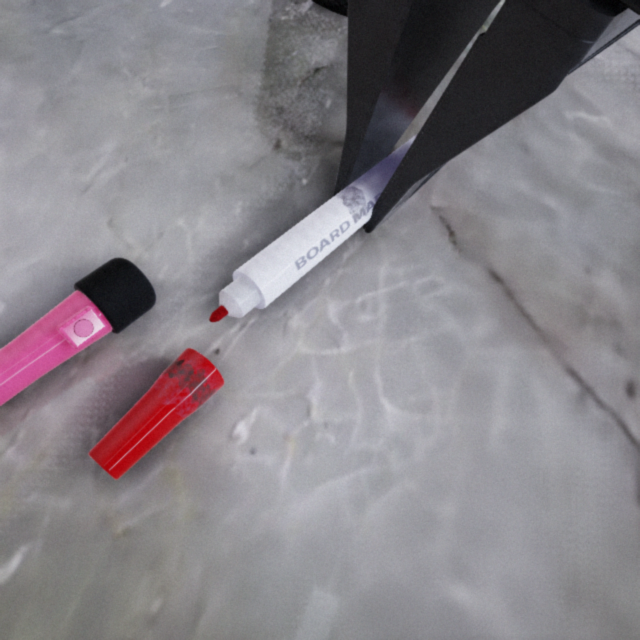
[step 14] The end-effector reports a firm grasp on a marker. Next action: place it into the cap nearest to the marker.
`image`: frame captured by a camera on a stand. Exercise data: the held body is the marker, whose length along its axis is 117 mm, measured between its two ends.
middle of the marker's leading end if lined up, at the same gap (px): (231, 341)

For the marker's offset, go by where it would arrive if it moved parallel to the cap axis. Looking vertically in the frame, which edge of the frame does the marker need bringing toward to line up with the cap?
The bottom edge
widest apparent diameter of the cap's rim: 47 px
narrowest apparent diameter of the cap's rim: 13 px
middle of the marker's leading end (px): (209, 321)
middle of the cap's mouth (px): (205, 366)
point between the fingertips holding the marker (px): (357, 211)

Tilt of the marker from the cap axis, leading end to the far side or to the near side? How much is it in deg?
2° to the far side
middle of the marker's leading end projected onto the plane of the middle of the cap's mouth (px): (183, 345)
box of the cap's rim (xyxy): [188, 349, 222, 383]

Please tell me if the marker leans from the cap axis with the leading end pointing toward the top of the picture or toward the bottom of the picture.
up

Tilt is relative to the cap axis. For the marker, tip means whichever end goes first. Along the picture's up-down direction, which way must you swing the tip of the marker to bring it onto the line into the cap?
Downward
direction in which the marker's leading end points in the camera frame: [-0.65, 0.60, -0.46]
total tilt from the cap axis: 4°
